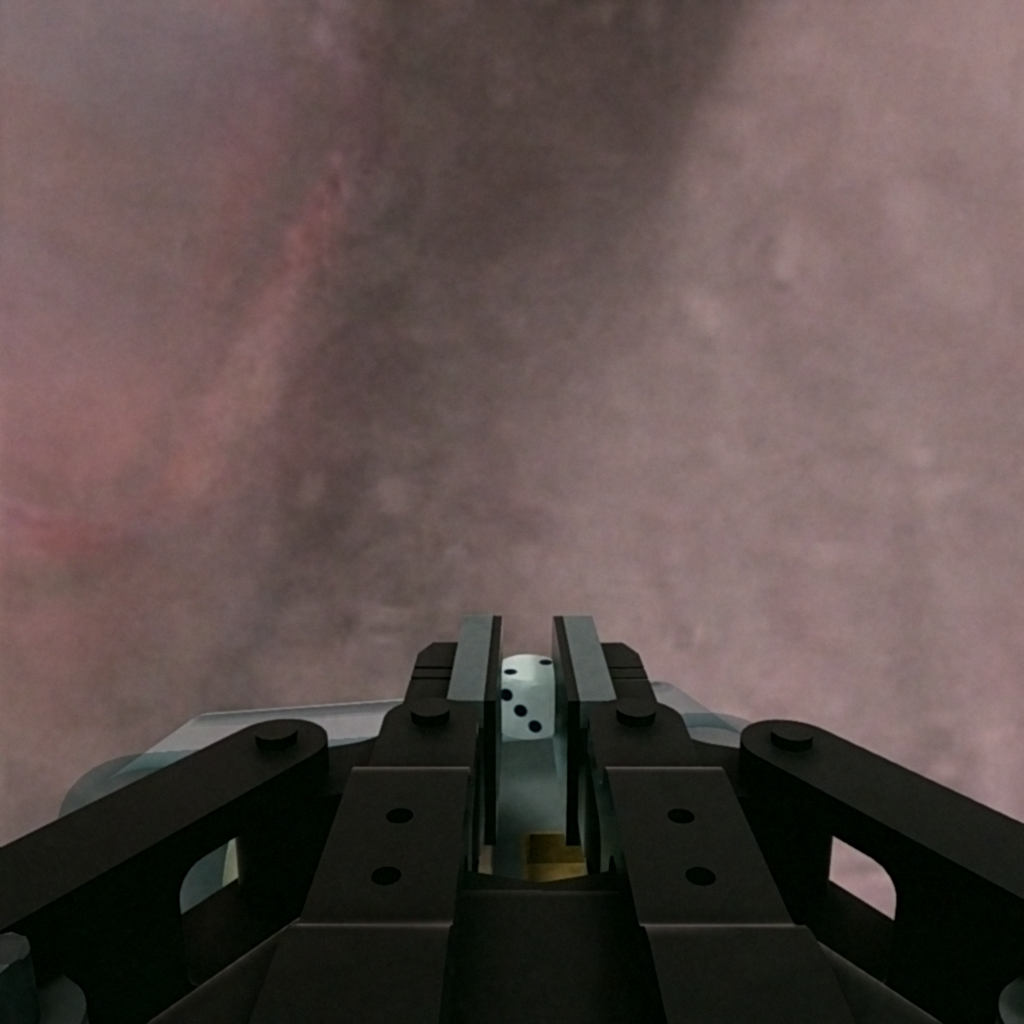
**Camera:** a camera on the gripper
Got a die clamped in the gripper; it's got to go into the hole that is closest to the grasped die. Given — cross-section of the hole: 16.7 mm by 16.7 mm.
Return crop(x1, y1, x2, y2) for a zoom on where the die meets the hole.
crop(300, 644, 680, 1024)
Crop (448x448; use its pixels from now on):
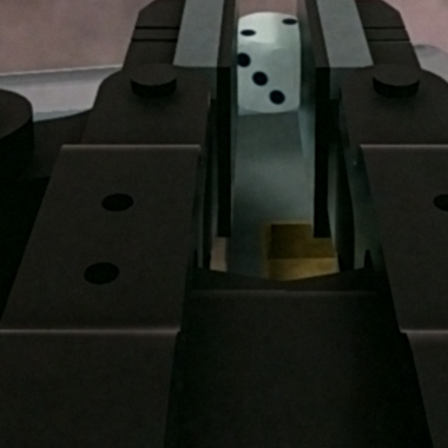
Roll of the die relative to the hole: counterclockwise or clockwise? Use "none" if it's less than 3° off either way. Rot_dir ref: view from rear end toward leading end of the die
Clockwise
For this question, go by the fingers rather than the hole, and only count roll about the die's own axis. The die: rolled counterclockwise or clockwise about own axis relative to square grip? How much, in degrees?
14.3° clockwise
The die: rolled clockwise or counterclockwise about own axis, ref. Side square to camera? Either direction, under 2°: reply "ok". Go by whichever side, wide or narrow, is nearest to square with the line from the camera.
Clockwise
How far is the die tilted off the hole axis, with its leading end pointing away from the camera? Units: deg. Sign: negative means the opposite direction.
-0.4
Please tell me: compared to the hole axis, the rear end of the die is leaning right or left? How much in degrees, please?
0.6° left
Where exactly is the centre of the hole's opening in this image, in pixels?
(321,256)
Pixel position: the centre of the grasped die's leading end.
(268,95)
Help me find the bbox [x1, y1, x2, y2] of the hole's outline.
[265, 223, 382, 294]
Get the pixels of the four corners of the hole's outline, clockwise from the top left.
(265,224), (367,223), (382,292), (269,294)
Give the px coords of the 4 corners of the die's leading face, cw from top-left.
(242,73), (312,82), (297,118), (223,108)
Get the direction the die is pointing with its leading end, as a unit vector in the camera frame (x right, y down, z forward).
[0.00, 0.96, 0.27]
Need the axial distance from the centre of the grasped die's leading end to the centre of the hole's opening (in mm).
28
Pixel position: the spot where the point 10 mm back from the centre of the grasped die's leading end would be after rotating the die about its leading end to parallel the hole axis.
(269,33)
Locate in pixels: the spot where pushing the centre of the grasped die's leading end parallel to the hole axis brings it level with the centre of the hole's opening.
(266,255)
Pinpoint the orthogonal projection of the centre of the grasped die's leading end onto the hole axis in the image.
(326,95)
